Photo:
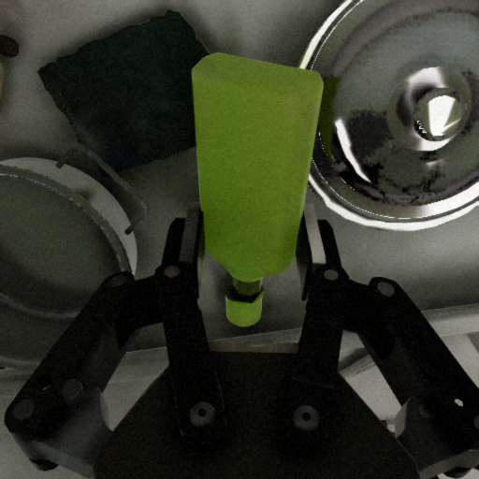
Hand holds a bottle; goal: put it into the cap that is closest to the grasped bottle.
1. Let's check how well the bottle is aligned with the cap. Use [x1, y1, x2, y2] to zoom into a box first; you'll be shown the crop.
[200, 190, 320, 310]
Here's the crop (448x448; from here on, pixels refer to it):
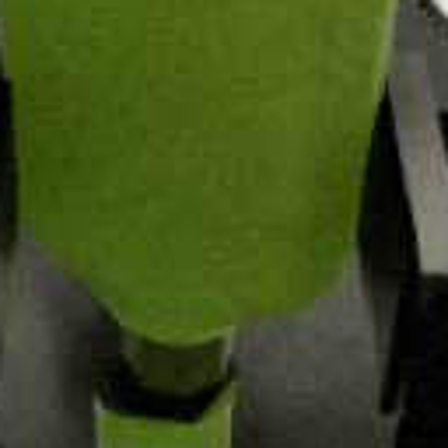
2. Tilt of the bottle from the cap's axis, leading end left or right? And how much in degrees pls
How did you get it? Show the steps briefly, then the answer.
Leading end at (176, 351)
50 mm back along its center line: (189, 78)
If it were straight, that would be at (182, 26)
The difference has a component of 7.0 px right
At about 8.83 px/mm, that's 7.0 / 8.83 = 0.8 mm
Its back end leans asin(0.8 / 50) = 1° that way, so its leading end points left
So: 1° left
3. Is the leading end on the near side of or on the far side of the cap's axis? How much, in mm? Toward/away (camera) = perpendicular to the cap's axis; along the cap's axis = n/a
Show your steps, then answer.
Leading end at (176, 351), cap at (164, 377)
Gap along the axis ≈ 4.3 mm
Pushed straight in, it lands at (176, 375)
Its miss has a component of 2.2 px to the far side
Scale that way ≈ 5.07 px/mm
Offset = 2.2 / 5.07 = 0.4 mm
So: 0.4 mm to the far side
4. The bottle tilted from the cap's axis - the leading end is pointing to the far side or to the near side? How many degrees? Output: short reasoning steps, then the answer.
If it were straight, the bottle would be seen about 48° from end-on
It's seen about 37° from end-on
Its back end leans 48 - 37 = 11° to the near side, so its leading end points to the far side
So: 11° to the far side
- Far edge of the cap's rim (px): (164, 337)
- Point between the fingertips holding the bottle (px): (186, 92)
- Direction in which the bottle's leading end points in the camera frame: [-0.01, 0.68, 0.73]
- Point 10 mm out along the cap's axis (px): (164, 320)
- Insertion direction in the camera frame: [0.00, 0.81, 0.59]
